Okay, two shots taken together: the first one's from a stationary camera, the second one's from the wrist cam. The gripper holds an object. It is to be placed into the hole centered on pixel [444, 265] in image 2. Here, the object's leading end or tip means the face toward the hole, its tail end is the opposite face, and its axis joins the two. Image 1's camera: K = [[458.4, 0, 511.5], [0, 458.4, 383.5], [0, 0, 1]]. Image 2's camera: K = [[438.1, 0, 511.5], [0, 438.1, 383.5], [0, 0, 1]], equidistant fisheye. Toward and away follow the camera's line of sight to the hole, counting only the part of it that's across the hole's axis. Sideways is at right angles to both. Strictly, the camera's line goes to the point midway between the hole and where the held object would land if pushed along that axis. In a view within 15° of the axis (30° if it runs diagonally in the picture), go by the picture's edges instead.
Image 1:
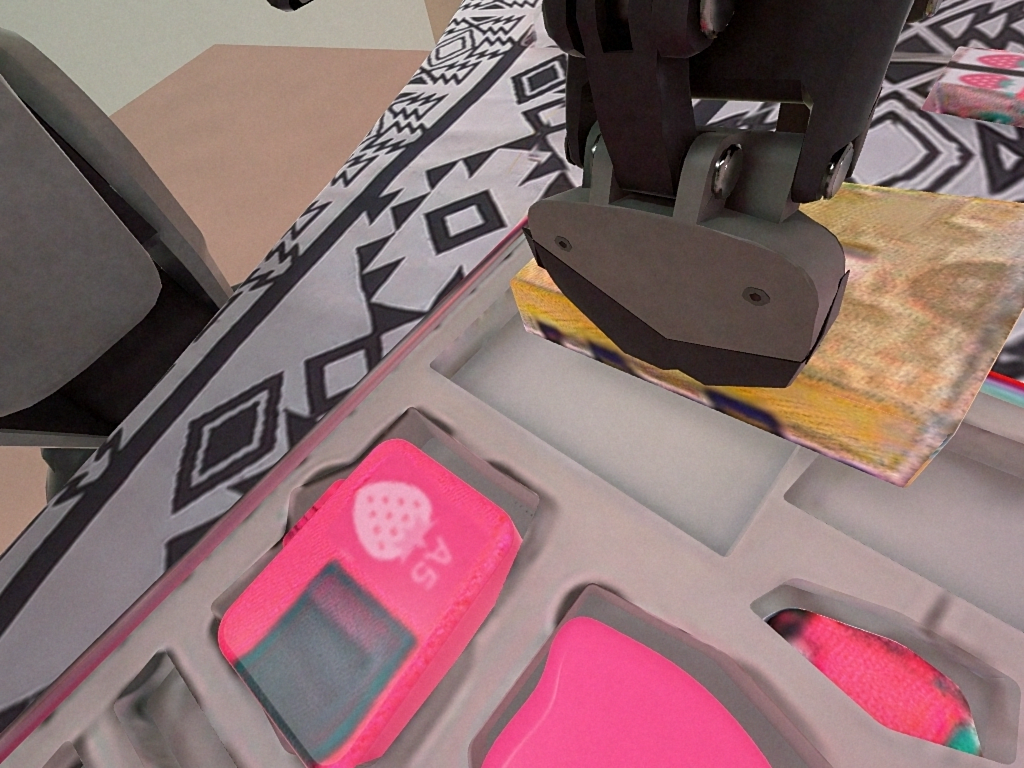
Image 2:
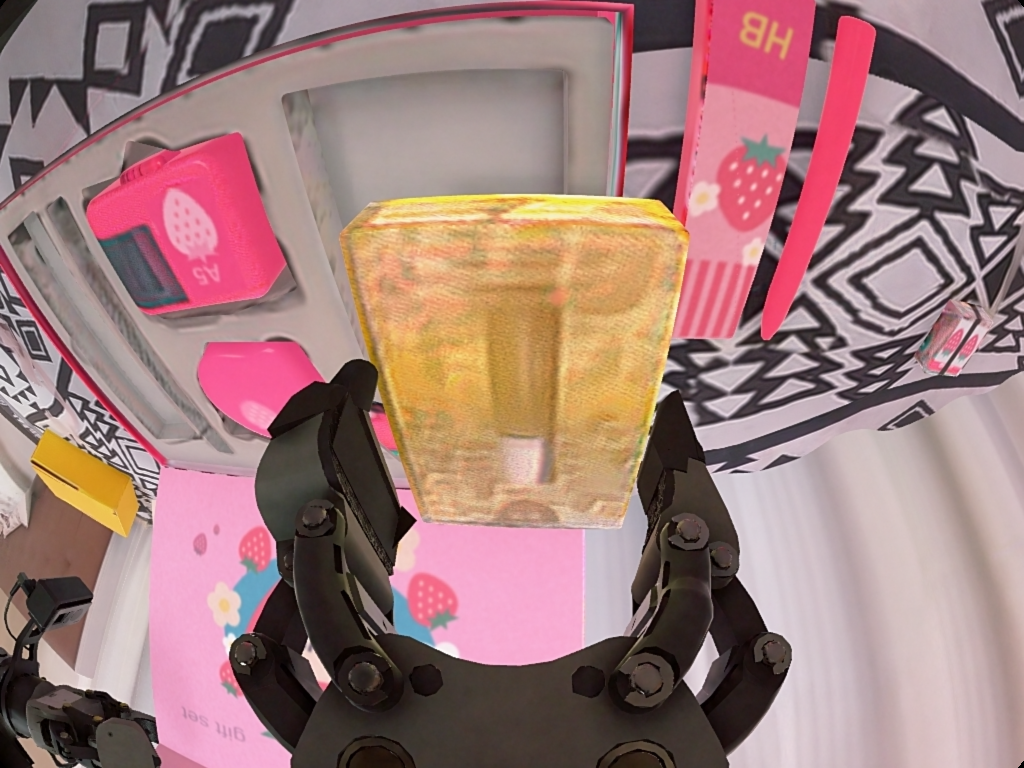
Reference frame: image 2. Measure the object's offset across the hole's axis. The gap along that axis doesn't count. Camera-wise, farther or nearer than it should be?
Farther
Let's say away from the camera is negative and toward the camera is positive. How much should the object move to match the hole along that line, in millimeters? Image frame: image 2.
+22.8 mm
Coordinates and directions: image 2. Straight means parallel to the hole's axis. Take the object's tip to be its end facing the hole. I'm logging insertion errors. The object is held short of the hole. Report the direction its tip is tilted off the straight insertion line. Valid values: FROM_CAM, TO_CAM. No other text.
FROM_CAM
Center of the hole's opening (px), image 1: (620,367)
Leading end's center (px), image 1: (739,309)
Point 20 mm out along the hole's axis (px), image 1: (623,334)
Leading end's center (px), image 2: (520,375)
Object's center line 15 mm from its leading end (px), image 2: (519,406)
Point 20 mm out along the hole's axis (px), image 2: (434,302)
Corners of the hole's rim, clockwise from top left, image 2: (278,95), (575,59), (561,391), (376,392)
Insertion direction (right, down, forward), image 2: [0.03, -0.75, 0.66]
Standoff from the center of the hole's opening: 24.6 mm
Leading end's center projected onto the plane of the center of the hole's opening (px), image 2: (521,326)
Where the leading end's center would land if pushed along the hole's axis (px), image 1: (722,354)
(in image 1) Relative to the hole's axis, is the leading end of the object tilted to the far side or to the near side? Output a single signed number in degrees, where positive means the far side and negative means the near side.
-4
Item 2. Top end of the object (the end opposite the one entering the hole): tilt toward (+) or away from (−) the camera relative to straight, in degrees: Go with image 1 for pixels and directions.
-4°
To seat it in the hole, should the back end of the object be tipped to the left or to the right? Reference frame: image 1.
right
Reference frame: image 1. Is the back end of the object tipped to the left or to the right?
left
